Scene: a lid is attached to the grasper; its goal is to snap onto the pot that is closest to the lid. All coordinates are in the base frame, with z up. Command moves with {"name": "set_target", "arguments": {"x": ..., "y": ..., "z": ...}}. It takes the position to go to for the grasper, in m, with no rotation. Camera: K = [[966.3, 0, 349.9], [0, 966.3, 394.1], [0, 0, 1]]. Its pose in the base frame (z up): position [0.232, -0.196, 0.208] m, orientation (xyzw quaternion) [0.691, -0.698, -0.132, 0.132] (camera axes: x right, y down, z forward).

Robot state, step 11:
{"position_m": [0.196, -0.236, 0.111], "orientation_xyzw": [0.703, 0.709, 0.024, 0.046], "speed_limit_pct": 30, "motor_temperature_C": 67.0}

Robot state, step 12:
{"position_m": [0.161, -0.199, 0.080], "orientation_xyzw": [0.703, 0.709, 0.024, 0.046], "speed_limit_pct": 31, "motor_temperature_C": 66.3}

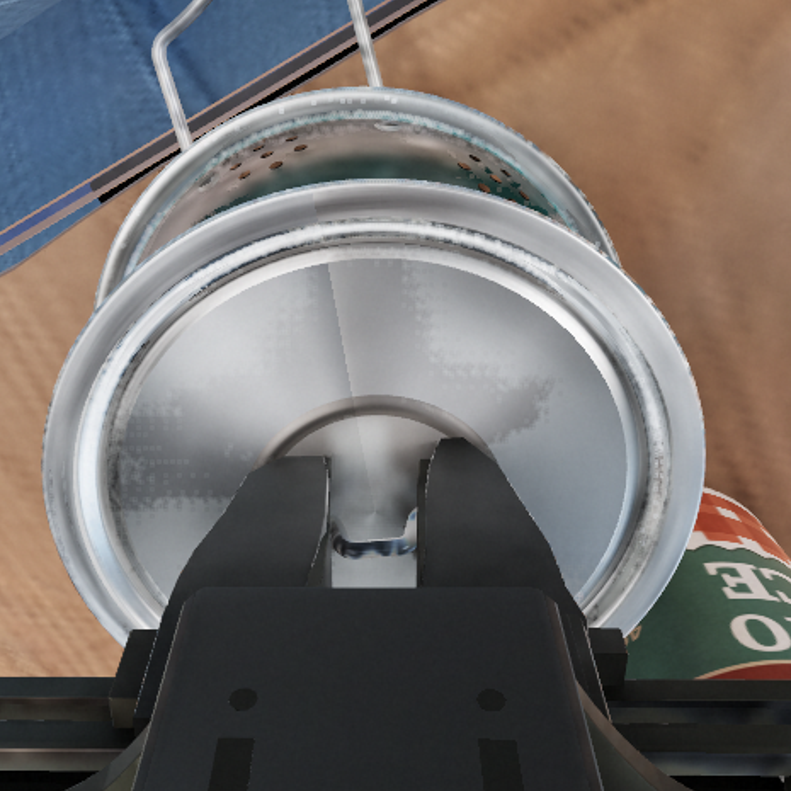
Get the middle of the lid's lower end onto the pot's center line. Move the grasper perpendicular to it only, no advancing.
{"name": "set_target", "arguments": {"x": 0.169, "y": -0.198, "z": 0.080}}
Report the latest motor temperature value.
66.3 C
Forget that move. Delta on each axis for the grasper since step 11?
[-0.035, 0.037, -0.031]
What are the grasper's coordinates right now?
[0.161, -0.199, 0.080]
